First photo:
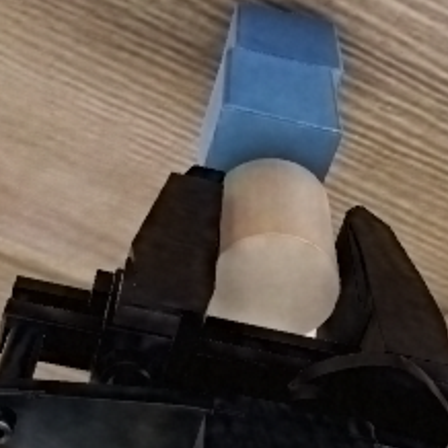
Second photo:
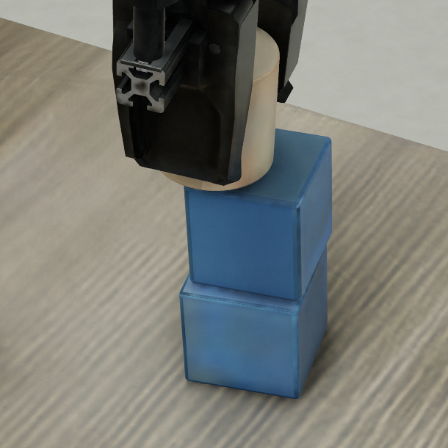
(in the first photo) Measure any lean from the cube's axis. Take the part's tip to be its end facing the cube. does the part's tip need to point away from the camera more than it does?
no
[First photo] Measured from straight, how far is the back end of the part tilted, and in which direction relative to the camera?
4°, toward the camera
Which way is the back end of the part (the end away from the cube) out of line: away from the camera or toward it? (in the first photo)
Toward it
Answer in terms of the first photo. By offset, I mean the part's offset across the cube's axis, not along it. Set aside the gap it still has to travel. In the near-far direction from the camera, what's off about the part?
It's too far from the camera.
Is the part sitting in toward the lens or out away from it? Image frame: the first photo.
out
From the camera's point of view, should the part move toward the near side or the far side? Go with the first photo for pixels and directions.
Toward the near side.
